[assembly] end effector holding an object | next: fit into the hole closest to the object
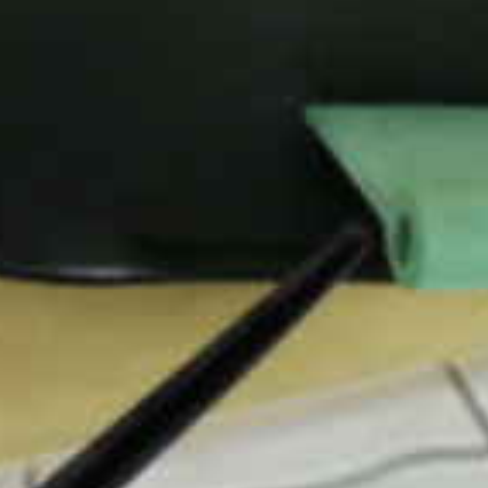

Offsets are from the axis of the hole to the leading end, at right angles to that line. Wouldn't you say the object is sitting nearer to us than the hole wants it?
Yes

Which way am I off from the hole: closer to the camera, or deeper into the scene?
Closer to the camera.

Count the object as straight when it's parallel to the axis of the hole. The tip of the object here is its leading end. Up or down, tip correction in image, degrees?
Down 28.8°

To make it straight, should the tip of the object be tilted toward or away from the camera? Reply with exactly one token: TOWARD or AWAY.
TOWARD

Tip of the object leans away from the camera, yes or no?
Yes
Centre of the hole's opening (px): (403, 238)
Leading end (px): (364, 233)
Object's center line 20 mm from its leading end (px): (254, 332)
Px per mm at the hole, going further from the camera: 3.0
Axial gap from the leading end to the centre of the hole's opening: 7.0 mm
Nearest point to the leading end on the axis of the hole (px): (351, 240)
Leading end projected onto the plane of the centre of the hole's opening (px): (418, 231)
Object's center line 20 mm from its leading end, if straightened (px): (196, 243)
